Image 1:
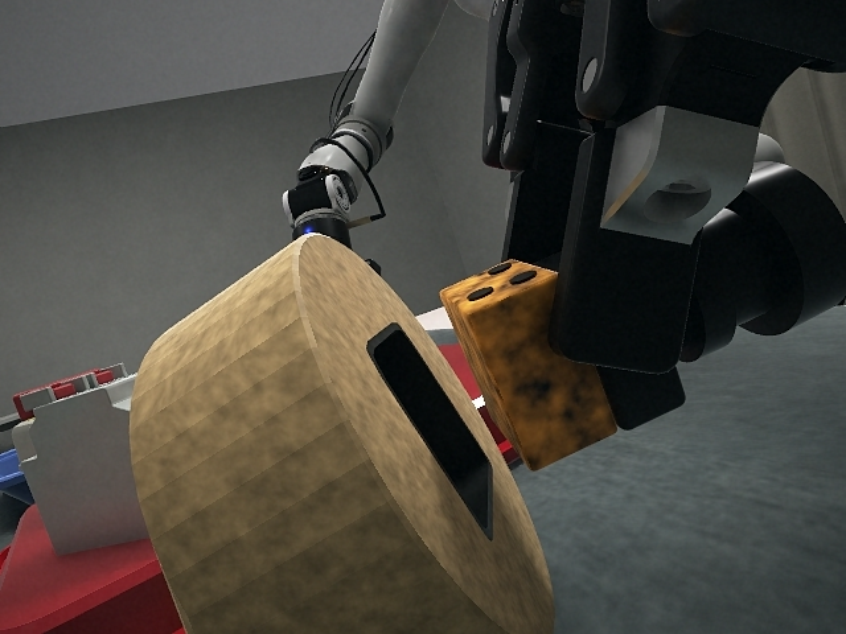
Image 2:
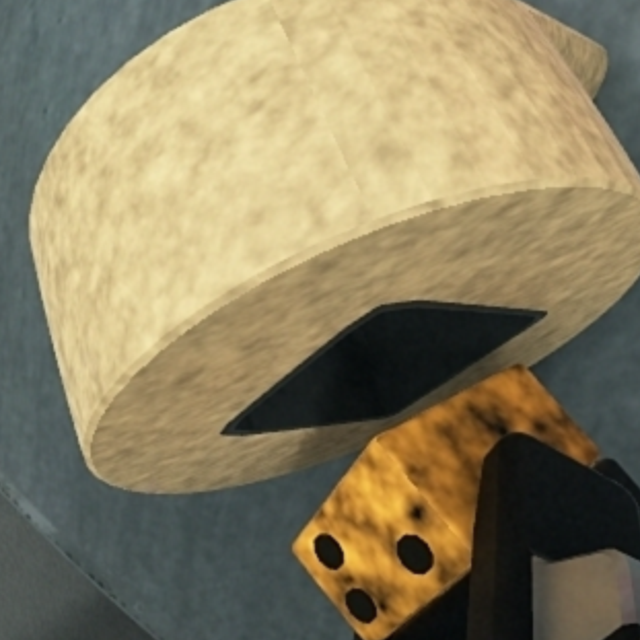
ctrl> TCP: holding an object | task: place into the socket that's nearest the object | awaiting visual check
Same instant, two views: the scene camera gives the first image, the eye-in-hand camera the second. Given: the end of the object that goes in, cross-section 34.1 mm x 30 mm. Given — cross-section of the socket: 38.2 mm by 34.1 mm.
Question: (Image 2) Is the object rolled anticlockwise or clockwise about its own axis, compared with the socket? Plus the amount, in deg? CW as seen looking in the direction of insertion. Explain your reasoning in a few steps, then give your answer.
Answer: Across its leading end, its midline runs from (364, 502) to (456, 391)
Matched to the socket, that would run from (353, 508) to (467, 386)
So it's rolled about 11° anticlockwise
Answer: 11° anticlockwise

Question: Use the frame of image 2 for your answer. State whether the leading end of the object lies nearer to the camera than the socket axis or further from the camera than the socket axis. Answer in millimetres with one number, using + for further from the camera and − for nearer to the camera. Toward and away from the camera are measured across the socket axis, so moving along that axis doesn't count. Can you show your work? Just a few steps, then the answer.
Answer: Image 2: leading end at (406, 451), socket at (388, 372)
Image 1: leading end at (480, 375), socket at (437, 415)
Let g be the gap along the axis, d the offset away from image 2's camera, and s the offset to the right in image 2
s ≈ -2.3 mm
In image 2 it looks 11.2 mm out along the axis: 0.96 g + 0.28 d = 11.2
In image 1 it looks -2.3 mm across the axis (down is positive): 0.91 d + 0.42 s = -2.3
Solving: g = 12.1 mm, d = -1.5 mm
Answer: -1.5

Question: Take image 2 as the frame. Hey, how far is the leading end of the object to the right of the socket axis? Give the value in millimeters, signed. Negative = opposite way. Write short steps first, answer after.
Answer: Leading end at (406, 451), socket at (388, 372)
Gap along the axis ≈ 12.1 mm
Pushed straight in, it lands at (372, 375)
Its miss has a component of 15.8 px to the left
Scale that way ≈ 6.89 px/mm
Offset = 15.8 / 6.89 = 2.3 mm
Answer: -2.3

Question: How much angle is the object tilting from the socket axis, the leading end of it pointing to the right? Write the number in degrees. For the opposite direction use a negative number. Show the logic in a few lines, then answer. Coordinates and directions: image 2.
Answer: Leading end at (406, 451)
10 mm back along its center line: (451, 506)
If it were straight, that would be at (435, 516)
The difference has a component of 19.8 px to the right
At about 7.23 px/mm, that's 19.8 / 7.23 = 2.7 mm
Its tail end leans asin(2.7 / 10) = 16° that way, so its leading end points to the left
Answer: -16

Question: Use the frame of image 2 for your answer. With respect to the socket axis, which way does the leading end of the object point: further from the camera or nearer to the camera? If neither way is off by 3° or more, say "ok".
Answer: ok
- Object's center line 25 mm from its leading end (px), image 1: (592, 324)
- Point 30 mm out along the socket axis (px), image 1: (564, 338)
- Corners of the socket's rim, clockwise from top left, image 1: (368, 353), (399, 326), (488, 461), (487, 533)
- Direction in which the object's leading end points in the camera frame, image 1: [-0.91, 0.41, -0.06]
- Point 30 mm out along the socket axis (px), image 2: (473, 561)
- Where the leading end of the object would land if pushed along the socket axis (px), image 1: (430, 406)
